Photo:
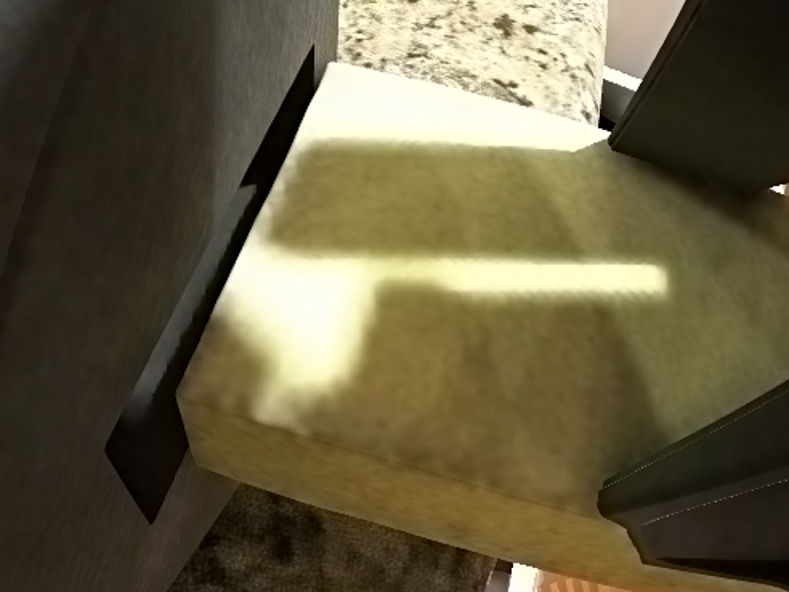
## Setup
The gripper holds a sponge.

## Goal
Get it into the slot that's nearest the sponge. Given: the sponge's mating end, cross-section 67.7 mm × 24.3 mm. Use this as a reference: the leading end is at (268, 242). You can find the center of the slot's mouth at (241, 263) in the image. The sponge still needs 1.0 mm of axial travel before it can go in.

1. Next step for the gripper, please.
Shift the sponge 4 mm down in the image and 9 mm toward the camera. Then push it straight in.
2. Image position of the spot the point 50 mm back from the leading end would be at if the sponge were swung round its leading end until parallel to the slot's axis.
(583, 328)
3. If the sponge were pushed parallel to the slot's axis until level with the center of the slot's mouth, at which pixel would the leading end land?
(262, 241)
